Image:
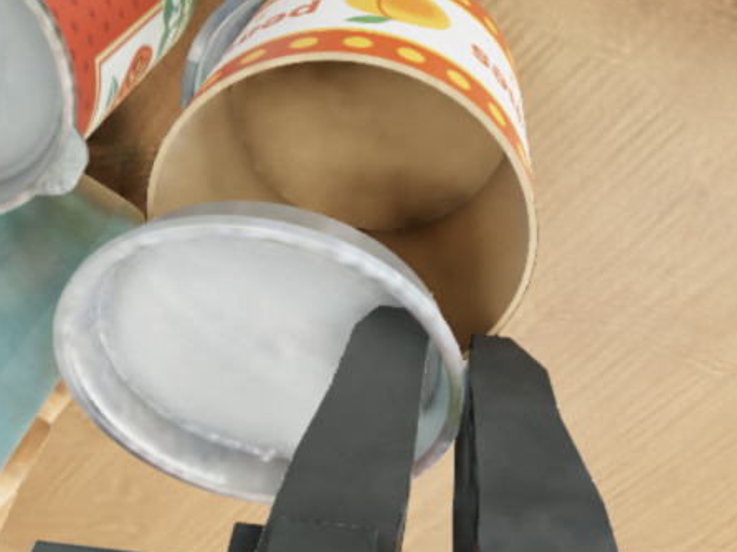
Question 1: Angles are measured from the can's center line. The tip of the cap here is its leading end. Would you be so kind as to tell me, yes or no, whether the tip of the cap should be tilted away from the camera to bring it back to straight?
Yes
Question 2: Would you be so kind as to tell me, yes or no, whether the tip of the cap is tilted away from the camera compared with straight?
No
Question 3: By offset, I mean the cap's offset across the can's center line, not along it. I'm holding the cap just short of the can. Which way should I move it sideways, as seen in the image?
Right.
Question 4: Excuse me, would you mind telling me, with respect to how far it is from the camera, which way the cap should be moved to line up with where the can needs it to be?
Nearer the camera
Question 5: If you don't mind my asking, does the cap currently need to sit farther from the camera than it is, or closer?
closer
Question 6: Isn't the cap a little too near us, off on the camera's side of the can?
No
